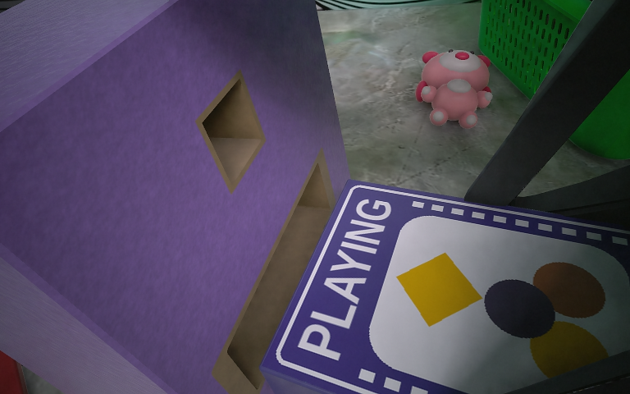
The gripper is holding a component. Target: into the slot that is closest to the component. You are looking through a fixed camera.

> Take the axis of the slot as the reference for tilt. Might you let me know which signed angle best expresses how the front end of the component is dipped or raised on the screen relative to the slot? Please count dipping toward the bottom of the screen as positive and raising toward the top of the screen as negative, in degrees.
-5°
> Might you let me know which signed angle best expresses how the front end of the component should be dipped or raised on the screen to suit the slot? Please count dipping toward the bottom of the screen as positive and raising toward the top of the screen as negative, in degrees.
+5°
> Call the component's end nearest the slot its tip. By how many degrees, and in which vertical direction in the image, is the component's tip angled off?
5° up
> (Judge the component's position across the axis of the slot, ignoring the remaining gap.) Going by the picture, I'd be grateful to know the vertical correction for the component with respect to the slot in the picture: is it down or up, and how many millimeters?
Up, 2.4 mm
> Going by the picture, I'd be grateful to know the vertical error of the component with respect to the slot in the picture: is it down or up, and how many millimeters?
Down, 2.4 mm
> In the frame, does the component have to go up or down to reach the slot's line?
It has to go up in the frame.
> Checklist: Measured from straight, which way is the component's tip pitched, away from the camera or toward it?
The tip is pitched 2° toward the camera.
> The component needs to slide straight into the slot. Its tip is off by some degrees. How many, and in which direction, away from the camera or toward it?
2 degrees, toward the camera.
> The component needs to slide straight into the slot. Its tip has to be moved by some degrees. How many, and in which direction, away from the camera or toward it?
2 degrees, away from the camera.
